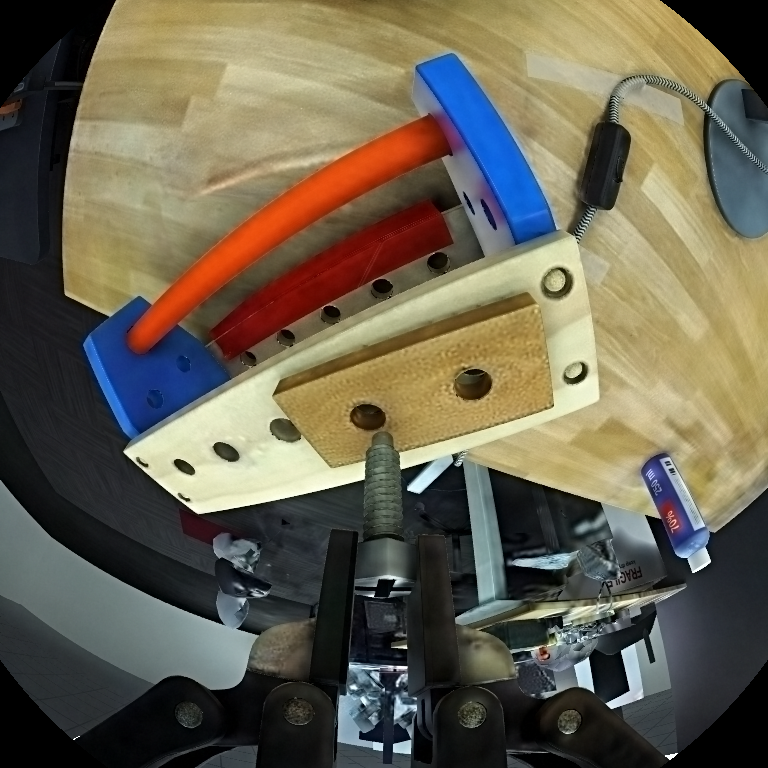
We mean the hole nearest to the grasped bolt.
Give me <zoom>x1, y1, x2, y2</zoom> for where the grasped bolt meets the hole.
<zoom>300, 380, 470, 550</zoom>
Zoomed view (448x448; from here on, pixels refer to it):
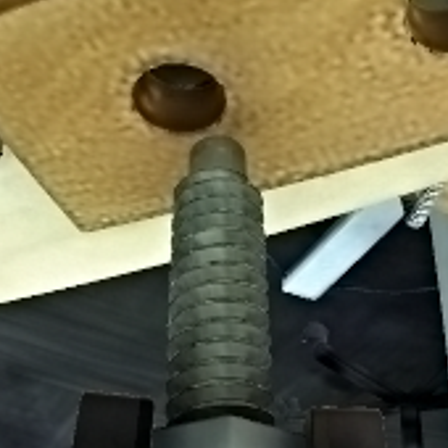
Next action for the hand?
Swing the grasped bolt's back end 3.3° to the left, pivoting on its leading end. Shift the grasped bolt 6 mm to the left and 4 mm nearer to the camera. Then push it straight in.
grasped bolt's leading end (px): [217, 153]
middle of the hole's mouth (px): [178, 101]
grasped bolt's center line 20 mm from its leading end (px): [218, 283]
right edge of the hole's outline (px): [226, 105]
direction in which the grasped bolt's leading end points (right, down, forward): [-0.01, -0.61, 0.79]
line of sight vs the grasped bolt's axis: 47.1°
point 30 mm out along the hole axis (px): [154, 298]
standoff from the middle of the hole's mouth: 5 mm
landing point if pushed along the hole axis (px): [219, 128]
